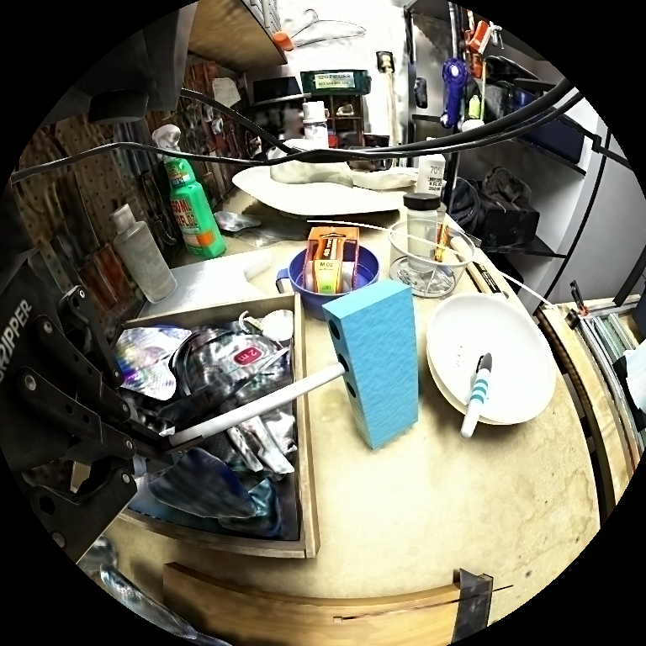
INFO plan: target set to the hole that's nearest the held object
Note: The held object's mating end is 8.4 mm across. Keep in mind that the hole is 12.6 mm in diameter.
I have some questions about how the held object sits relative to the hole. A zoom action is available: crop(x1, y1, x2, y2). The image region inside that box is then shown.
crop(270, 330, 370, 430)
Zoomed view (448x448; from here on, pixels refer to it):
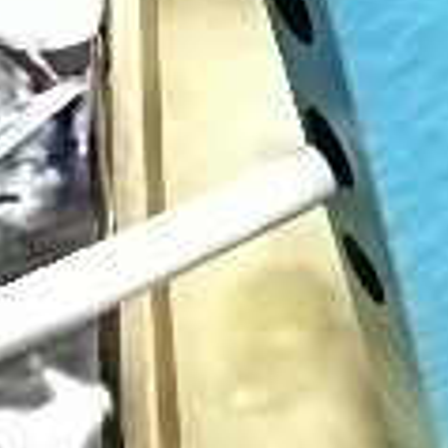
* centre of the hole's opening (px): (329, 147)
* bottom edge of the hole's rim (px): (350, 189)
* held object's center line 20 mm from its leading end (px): (192, 233)
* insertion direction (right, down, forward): [0.88, -0.40, 0.24]
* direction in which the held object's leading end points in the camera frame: [0.86, -0.36, 0.35]
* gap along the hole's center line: 1.9 mm
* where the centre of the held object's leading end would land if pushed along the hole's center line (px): (332, 164)
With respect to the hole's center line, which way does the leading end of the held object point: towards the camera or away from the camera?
away
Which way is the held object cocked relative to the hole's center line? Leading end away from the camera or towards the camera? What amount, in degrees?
6.8° away
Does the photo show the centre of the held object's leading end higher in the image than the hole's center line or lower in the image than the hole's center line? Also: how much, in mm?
2.2 mm lower
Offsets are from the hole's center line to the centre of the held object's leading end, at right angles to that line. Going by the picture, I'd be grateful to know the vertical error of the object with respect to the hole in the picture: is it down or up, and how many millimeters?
Down, 2.2 mm
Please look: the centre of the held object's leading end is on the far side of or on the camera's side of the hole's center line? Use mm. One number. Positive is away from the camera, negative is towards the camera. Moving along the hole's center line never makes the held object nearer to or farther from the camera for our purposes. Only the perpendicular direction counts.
+2.7
